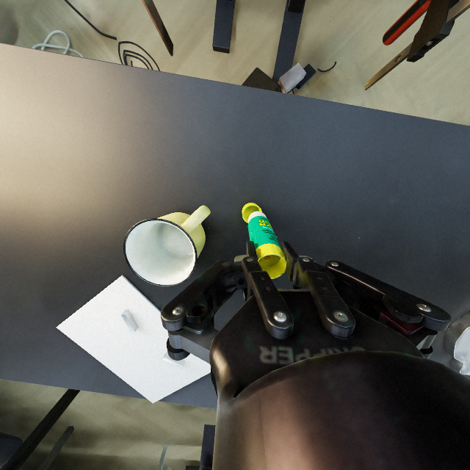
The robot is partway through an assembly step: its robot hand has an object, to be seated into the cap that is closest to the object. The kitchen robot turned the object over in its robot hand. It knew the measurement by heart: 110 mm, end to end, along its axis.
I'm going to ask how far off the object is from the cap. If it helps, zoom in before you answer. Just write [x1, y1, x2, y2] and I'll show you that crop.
[210, 170, 310, 270]
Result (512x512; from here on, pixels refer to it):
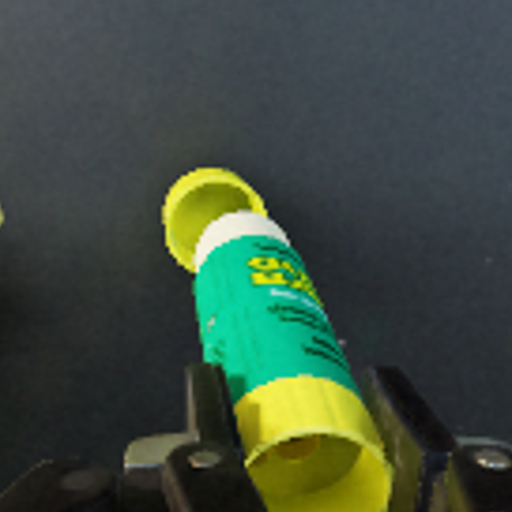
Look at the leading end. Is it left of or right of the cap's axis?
right
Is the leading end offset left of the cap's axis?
no
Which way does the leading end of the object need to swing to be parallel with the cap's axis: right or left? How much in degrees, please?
right, 1°
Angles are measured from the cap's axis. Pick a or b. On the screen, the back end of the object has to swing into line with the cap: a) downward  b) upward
b
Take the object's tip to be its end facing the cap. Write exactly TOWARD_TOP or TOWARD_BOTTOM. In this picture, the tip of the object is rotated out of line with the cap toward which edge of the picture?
TOWARD_TOP
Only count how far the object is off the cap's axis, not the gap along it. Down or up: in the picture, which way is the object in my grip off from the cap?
down
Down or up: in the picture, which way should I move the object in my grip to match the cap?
up
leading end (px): (240, 251)
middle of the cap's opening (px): (216, 227)
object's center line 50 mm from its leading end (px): (264, 333)
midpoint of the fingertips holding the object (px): (288, 410)
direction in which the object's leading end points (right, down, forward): [0.00, -0.48, 0.88]
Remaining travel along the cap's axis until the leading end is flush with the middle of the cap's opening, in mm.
Unclear when looking along the axis: about 5 to 31 mm. A look from the side would settle it.
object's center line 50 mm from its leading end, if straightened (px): (261, 291)
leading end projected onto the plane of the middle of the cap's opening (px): (236, 244)
